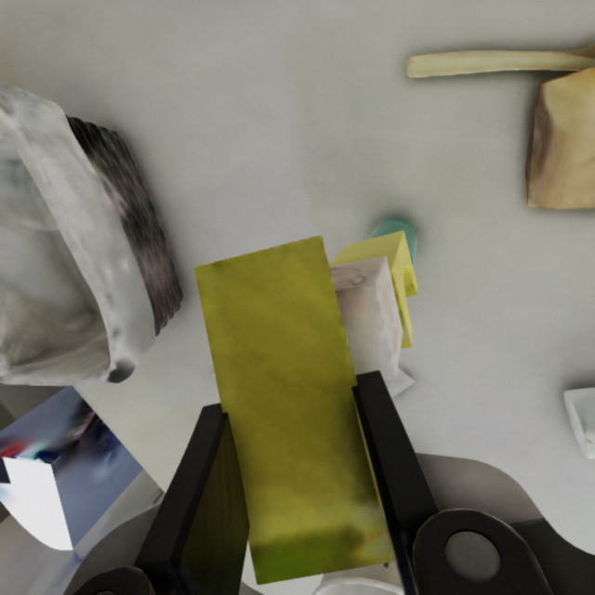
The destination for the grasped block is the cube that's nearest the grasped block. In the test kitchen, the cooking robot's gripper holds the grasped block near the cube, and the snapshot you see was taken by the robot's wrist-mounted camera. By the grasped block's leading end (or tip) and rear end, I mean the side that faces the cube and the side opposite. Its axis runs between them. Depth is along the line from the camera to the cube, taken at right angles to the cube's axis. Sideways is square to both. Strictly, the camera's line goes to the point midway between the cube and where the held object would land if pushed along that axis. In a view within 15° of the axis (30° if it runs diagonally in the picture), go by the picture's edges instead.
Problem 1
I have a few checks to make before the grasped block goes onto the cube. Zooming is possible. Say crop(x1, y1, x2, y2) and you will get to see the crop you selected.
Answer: crop(110, 150, 480, 520)
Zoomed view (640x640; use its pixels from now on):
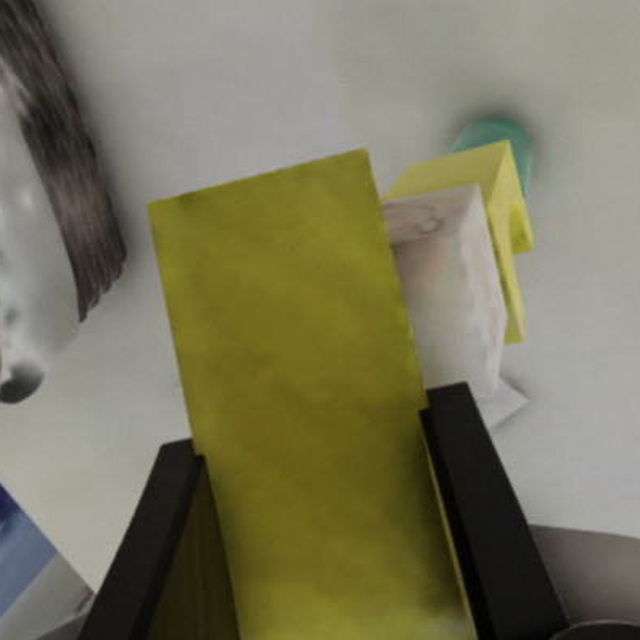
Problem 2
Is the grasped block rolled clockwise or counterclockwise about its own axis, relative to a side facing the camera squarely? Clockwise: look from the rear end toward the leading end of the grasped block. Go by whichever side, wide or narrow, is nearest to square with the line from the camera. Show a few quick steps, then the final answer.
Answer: Across its leading end, its midline runs from [216, 398] to [414, 354]
Square to the camera, that would run from [212, 373] to [416, 380]
So it's rolled about 16° counterclockwise
=> Counterclockwise
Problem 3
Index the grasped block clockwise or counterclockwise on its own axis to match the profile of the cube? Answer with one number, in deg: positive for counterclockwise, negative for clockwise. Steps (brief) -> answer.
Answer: Across its leading end, its midline runs from [216, 398] to [414, 354]
Matched to the cube, that would run from [218, 402] to [413, 350]
So it's rolled about 2° clockwise
=> 2
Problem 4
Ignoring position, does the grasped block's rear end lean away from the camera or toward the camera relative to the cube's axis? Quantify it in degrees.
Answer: 11 degrees toward
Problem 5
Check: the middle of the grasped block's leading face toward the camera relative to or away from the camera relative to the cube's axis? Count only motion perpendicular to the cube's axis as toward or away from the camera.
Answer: Away
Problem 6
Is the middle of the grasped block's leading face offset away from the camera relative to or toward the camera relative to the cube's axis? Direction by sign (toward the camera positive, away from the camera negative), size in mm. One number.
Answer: -3.2
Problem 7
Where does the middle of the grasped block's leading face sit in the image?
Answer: [314, 376]
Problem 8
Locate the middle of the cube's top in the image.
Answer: [389, 328]
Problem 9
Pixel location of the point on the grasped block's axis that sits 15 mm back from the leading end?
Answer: [312, 440]
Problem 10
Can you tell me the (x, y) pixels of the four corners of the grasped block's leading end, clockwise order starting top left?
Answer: [146, 202], [366, 146], [453, 521], [273, 557]
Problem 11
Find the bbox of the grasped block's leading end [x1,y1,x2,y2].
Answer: [146, 146, 453, 557]
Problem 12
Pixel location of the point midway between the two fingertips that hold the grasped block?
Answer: [330, 467]
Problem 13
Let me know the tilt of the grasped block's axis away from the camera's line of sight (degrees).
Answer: 30
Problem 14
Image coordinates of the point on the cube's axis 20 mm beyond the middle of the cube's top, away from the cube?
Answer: [355, 399]
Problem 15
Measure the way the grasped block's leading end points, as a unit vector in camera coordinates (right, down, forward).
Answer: [0.00, -0.33, 0.94]
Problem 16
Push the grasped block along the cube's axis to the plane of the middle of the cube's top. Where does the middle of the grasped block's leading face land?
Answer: [347, 323]
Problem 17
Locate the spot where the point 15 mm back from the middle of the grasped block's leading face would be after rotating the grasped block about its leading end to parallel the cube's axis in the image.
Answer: [273, 442]
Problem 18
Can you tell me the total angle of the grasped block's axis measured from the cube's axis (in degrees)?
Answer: 19
